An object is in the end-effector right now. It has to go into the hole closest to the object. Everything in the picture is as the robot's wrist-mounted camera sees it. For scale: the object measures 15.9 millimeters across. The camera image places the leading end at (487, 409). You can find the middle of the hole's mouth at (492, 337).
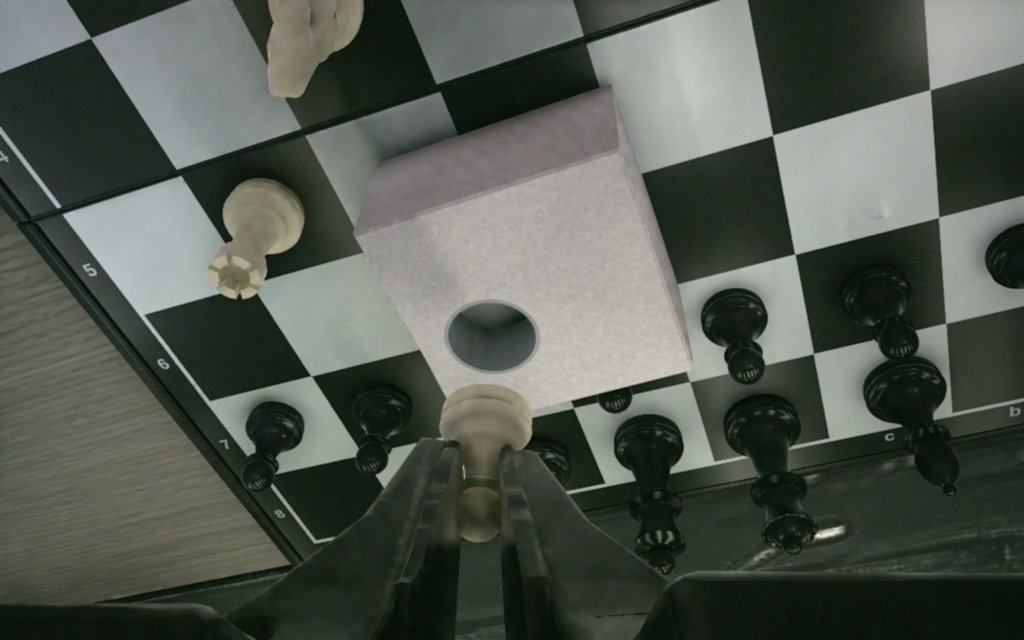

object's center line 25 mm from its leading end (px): (476, 538)
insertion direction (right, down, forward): [0.04, -0.62, 0.79]
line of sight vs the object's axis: 54 degrees
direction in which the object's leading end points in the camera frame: [0.05, -0.74, 0.67]
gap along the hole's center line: 31.9 mm
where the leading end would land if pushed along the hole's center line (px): (496, 300)
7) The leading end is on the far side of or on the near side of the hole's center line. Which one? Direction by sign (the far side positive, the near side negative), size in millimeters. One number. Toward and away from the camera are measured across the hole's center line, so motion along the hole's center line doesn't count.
-9.9
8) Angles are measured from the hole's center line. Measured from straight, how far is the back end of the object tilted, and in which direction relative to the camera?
10°, away from the camera
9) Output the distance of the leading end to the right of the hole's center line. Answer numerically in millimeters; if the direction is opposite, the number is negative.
0.3
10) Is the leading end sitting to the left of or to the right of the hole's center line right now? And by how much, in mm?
right, 0.3 mm
